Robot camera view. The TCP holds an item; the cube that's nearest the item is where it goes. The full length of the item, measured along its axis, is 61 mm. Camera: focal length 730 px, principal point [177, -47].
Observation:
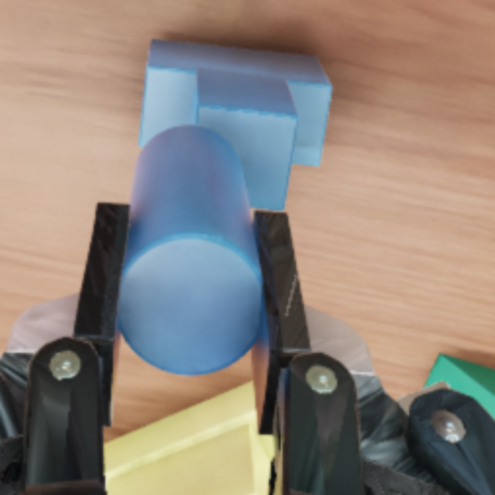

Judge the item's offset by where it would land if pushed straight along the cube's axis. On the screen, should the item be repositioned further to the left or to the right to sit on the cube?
It should be repositioned further to the right.

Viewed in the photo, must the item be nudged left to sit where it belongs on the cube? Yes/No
No

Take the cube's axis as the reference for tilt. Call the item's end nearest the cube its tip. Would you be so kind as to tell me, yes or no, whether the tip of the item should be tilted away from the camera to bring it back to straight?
No

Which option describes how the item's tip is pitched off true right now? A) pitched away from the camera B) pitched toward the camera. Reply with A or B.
A

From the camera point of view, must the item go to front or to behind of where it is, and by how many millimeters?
To front, 1.1 mm

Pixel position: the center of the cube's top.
[241, 159]

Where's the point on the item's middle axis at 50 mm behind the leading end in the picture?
[190, 276]

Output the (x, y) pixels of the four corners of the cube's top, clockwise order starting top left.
[197, 102], [301, 115], [284, 213], [183, 201]

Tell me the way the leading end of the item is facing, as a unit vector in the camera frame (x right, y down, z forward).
[0.01, -0.11, 0.99]

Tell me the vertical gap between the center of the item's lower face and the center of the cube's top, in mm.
5.4 mm

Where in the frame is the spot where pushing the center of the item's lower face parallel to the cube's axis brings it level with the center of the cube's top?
[188, 166]

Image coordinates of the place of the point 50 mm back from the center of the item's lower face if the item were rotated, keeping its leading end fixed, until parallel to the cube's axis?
[188, 295]

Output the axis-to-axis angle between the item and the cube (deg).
5 deg
